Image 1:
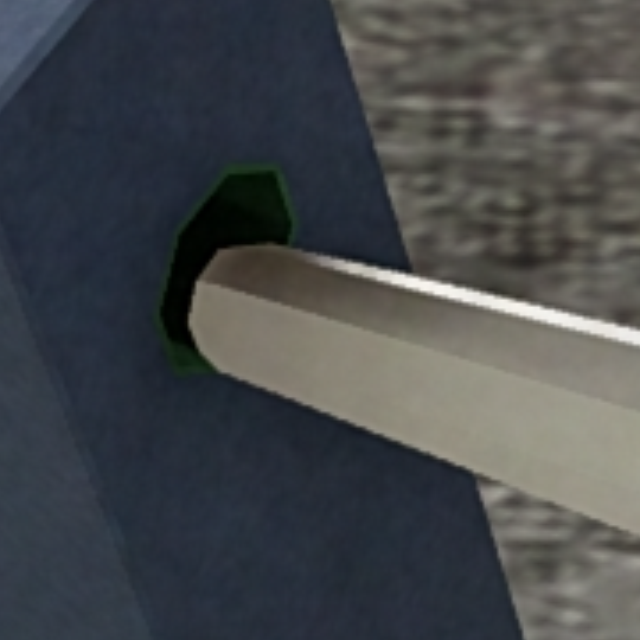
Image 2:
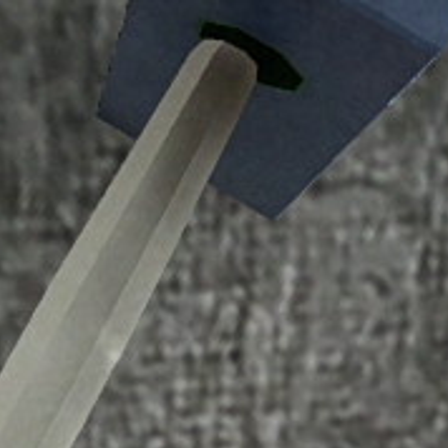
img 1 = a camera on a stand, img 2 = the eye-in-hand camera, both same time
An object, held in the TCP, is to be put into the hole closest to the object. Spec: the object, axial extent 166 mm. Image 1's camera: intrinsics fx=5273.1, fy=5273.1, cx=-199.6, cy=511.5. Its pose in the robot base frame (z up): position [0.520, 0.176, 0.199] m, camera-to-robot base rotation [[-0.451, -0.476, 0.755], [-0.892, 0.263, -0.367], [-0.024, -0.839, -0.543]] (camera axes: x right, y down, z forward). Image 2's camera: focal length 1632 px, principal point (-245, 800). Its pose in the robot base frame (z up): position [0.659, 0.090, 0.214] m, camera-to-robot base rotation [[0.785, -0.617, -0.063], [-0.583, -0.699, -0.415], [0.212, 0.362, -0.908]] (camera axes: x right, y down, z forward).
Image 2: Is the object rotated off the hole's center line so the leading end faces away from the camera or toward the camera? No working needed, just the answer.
away
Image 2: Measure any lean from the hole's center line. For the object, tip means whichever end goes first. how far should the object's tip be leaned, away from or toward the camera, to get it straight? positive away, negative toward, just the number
-2.3°
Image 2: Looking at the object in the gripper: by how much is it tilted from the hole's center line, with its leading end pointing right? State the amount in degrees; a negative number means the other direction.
-3.0
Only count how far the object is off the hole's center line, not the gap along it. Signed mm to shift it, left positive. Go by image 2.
-1.8 mm
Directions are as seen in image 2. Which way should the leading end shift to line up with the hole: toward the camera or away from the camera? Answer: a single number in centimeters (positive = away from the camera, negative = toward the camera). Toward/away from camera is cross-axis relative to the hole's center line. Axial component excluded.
-0.02
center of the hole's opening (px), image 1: (226, 269)
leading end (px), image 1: (220, 299)
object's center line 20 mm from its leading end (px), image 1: (535, 397)
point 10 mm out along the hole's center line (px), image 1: (376, 328)
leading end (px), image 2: (229, 55)
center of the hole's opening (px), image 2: (250, 57)
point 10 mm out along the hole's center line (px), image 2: (192, 151)
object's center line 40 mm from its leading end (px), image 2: (27, 426)
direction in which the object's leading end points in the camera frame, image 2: [0.46, -0.87, -0.18]
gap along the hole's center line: 0.08 cm
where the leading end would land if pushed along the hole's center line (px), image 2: (234, 48)
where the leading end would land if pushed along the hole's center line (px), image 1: (209, 294)
